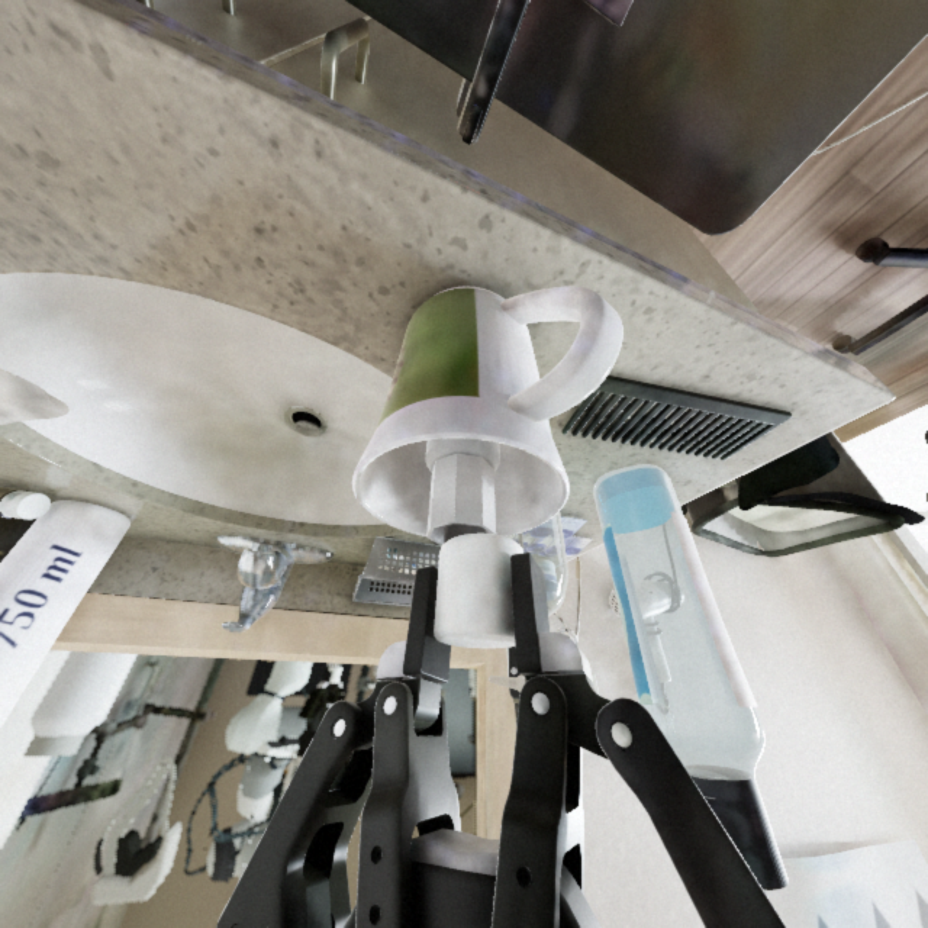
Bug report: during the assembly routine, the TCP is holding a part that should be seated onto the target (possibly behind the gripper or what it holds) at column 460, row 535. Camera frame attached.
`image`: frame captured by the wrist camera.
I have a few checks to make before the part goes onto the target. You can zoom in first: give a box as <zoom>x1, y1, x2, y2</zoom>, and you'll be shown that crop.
<zoom>410, 460, 600, 650</zoom>
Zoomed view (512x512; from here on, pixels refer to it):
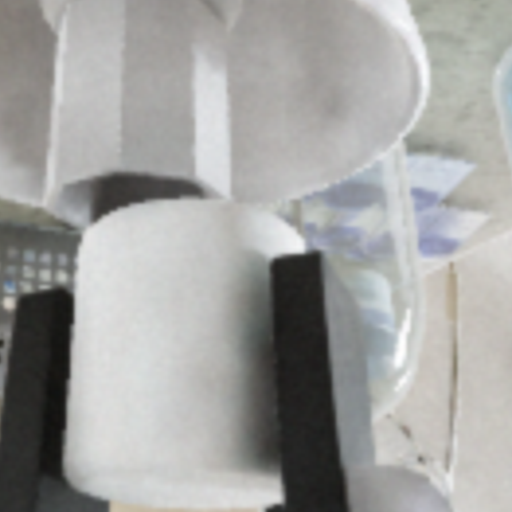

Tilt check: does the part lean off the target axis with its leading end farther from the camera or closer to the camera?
Farther

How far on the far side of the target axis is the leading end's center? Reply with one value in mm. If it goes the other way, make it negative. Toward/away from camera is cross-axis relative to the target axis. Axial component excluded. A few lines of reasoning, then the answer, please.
Leading end at (191, 242), target at (135, 205)
Gap along the axis ≈ 4.2 mm
Pushed straight on, it lands at (191, 216)
Its miss has a component of 10.0 px farther from the camera
Scale that way ≈ 2.48 px/mm
Offset = 10.0 / 2.48 = 4.0 mm
Answer: 4.0

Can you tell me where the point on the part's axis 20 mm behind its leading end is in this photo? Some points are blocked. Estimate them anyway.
(191, 378)

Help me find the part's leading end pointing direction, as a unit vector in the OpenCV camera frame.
[0.04, -0.80, 0.60]

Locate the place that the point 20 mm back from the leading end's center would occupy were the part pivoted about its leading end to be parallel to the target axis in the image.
(193, 379)
